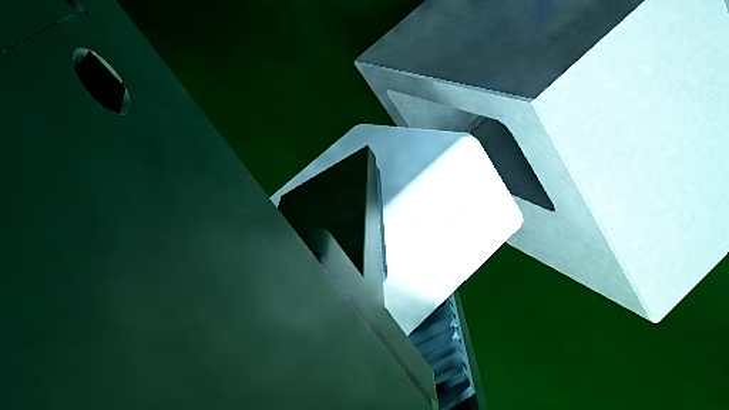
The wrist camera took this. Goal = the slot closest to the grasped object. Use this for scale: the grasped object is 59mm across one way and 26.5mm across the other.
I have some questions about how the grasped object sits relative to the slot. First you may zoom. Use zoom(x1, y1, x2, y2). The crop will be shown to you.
zoom(310, 0, 640, 330)
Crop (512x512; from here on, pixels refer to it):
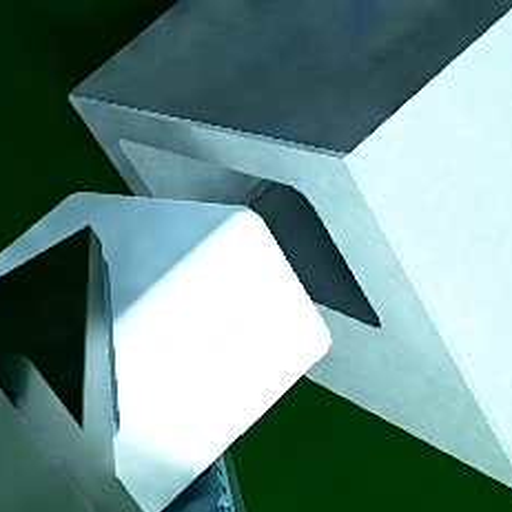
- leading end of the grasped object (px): [195, 253]
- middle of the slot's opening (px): [234, 223]
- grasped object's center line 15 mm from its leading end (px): [129, 312]
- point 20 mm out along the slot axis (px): [146, 302]
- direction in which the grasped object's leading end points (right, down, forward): [0.73, -0.64, 0.25]
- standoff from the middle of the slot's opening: 9 mm
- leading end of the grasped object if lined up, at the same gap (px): [197, 257]
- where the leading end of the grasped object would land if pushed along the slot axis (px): [232, 220]

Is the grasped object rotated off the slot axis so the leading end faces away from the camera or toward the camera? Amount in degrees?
away, 6°

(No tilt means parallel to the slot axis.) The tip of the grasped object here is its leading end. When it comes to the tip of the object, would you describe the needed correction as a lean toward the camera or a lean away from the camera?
Toward

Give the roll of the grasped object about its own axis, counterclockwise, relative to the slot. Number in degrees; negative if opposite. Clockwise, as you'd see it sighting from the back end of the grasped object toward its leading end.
5

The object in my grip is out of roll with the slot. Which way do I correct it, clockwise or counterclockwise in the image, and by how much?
Clockwise, by 5°.

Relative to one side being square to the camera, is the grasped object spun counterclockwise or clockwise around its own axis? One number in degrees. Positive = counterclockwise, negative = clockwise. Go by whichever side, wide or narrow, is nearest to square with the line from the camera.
-25

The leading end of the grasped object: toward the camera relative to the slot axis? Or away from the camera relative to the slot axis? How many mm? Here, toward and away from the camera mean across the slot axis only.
0 mm

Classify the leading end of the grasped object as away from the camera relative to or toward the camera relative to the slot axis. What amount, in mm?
0 mm
